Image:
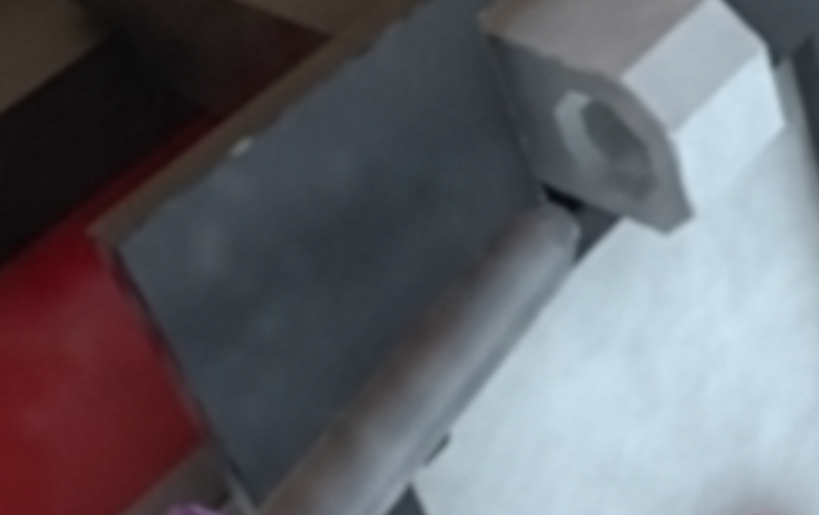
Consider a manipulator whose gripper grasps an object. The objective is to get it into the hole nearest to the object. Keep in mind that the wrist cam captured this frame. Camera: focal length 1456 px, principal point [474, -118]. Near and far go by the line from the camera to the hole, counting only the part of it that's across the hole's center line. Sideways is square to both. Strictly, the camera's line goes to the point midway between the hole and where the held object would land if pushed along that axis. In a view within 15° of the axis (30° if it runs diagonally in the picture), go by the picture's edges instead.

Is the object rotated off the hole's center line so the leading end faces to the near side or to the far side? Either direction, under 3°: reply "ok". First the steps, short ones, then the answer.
If it were straight, the object would be seen about 65° from end-on
It's seen about 57° from end-on
Its tail end leans 65 - 57 = 8° to the near side, so its leading end points to the far side
Answer: Far side

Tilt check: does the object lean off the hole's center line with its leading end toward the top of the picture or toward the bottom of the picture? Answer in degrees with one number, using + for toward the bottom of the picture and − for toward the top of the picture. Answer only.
-6
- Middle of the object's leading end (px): [563, 217]
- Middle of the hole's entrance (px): [606, 146]
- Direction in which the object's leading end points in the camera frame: [0.58, -0.51, 0.64]
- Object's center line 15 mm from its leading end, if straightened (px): [422, 350]
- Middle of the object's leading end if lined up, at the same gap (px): [546, 203]
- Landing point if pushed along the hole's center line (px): [624, 160]
